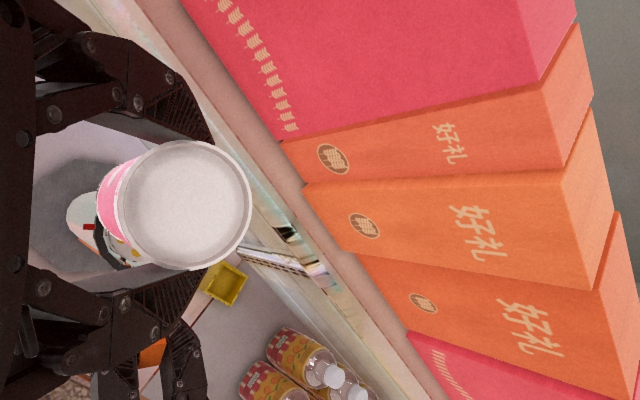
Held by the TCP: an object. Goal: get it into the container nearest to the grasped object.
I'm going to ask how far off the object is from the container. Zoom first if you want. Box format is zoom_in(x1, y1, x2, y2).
zoom_in(0, 40, 260, 300)
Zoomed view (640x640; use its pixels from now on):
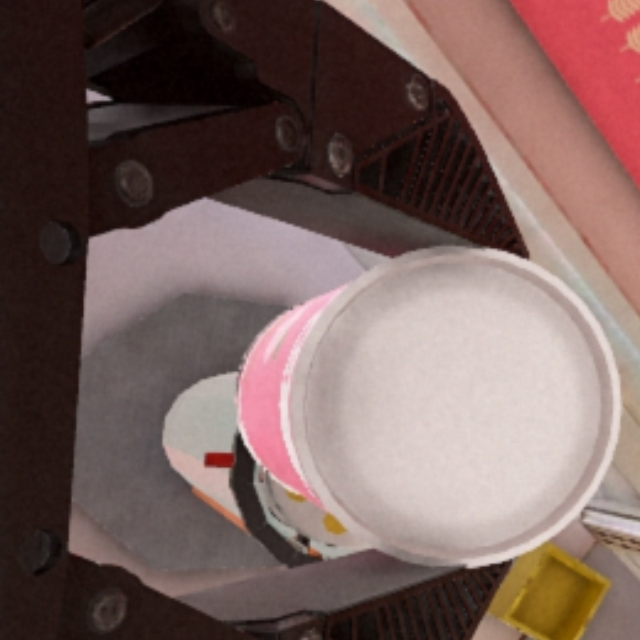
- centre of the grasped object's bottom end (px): x=359, y=399
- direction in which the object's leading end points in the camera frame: [-0.60, -0.01, 0.80]
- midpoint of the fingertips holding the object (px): x=473, y=406
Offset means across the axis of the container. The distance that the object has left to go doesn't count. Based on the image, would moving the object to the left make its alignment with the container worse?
Yes
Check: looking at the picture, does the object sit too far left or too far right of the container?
Too far left
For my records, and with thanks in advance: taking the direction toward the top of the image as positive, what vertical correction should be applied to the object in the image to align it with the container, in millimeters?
-22.8 mm
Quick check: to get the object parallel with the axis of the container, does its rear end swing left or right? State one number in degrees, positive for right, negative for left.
2.9
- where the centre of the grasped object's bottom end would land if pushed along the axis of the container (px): x=322, y=398
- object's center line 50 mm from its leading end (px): x=402, y=401
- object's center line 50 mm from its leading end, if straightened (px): x=413, y=400
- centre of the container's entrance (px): x=368, y=465
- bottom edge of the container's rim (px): x=368, y=564
